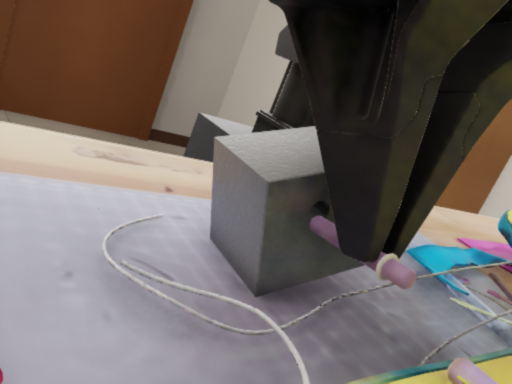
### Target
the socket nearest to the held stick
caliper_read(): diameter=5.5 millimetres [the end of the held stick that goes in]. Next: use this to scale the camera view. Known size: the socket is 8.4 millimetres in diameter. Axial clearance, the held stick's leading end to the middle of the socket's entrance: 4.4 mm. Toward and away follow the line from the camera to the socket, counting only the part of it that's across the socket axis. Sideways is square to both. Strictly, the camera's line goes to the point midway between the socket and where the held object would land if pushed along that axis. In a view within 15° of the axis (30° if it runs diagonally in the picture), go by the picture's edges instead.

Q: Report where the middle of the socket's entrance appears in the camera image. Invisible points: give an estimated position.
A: [319, 211]
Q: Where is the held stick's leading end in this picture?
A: [314, 222]
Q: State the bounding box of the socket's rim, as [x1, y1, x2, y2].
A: [308, 200, 329, 222]
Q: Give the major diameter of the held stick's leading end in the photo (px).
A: 17
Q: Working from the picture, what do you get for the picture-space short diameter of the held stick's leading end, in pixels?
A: 12
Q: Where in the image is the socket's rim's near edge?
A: [312, 206]
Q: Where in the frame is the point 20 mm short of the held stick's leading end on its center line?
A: [357, 248]
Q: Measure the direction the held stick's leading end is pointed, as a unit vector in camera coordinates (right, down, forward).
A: [-0.51, -0.32, 0.80]
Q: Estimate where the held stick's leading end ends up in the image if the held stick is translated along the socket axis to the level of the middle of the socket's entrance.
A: [307, 216]
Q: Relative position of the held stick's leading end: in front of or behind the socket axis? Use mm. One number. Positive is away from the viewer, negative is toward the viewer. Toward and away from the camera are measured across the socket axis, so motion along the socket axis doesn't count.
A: -3.1
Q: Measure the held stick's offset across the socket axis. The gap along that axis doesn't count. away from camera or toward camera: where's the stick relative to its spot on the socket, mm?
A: toward camera, 3.1 mm
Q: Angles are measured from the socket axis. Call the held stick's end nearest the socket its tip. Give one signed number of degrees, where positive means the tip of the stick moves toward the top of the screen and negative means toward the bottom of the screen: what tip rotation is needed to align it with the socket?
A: 6
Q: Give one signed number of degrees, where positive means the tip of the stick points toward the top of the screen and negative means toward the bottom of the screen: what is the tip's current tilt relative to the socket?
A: -6
